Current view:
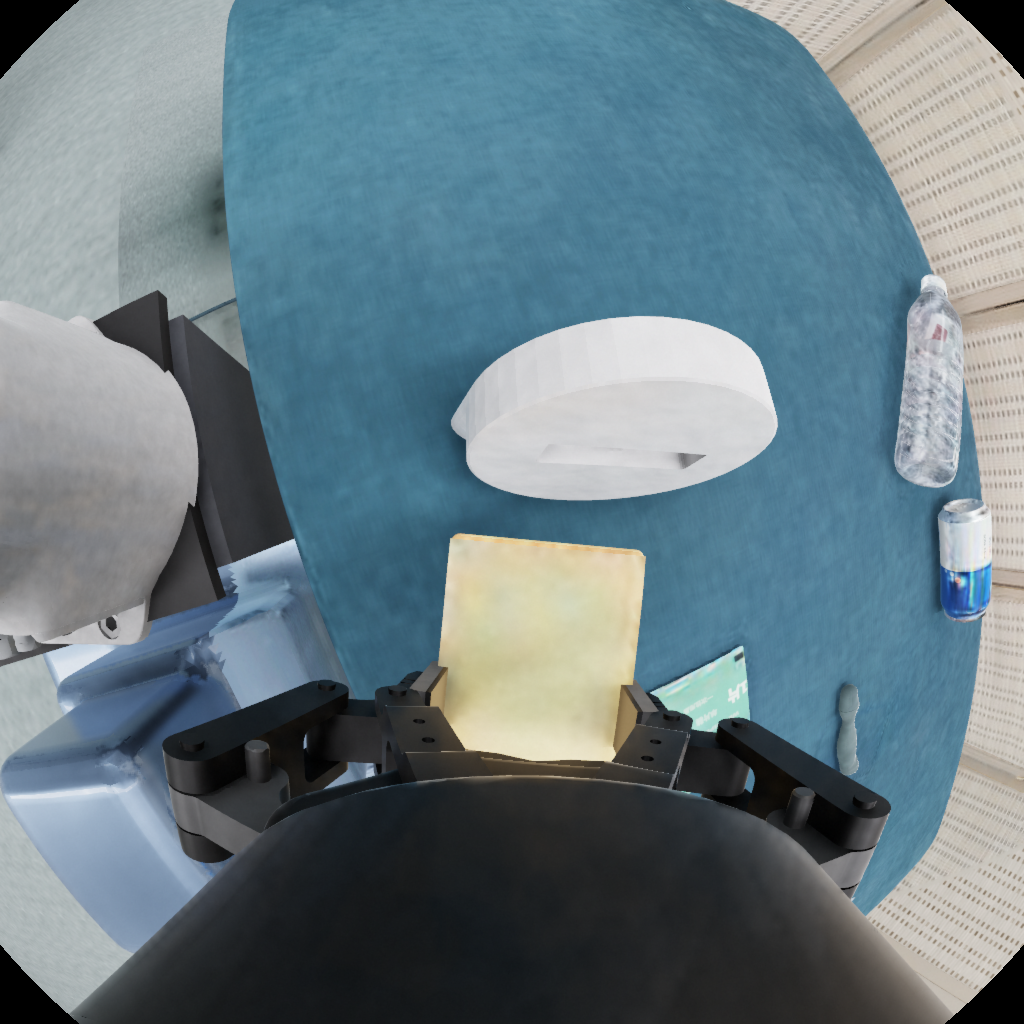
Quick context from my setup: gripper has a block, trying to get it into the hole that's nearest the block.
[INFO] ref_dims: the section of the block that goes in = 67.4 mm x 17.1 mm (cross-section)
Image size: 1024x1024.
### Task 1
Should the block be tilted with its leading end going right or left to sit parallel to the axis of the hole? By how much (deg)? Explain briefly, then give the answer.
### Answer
Leading end at (548, 541)
50 mm back along its center line: (534, 679)
If it were straight, that would be at (557, 682)
The difference has a component of 24.2 px left
At about 2.83 px/mm, that's 24.2 / 2.83 = 8.6 mm
Its tail end leans asin(8.6 / 50) = 10° that way, so its leading end points right
Final answer: 10 degrees left
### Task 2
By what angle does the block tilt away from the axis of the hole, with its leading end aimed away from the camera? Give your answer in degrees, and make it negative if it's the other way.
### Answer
-6
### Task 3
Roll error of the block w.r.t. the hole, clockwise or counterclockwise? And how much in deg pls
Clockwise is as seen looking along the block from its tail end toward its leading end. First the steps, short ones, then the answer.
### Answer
Across its leading end, its midline runs from (457, 531) to (639, 549)
Matched to the hole, that would run from (456, 529) to (631, 550)
So it's rolled about 16° counterclockwise
Final answer: 16 degrees counterclockwise
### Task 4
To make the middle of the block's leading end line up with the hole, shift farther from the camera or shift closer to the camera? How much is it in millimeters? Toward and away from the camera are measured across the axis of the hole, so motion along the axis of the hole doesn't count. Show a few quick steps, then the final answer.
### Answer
Leading end at (548, 541), hole at (624, 458)
Gap along the axis ≈ 32.6 mm
Pushed straight in, it lands at (542, 455)
Its miss has a component of 10.8 px closer to the camera
Scale that way ≈ 0.92 px/mm
Offset = 10.8 / 0.92 = 11.7 mm
Final answer: 11.7 mm farther
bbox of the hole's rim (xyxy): [534, 444, 706, 469]
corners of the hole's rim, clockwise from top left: (548, 444), (706, 455), (683, 469), (534, 462)
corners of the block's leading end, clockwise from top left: (453, 529), (644, 548), (634, 550), (461, 533)
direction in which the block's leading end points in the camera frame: [0.10, -0.99, 0.12]
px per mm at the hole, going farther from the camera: 0.9
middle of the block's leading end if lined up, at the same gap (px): (633, 539)
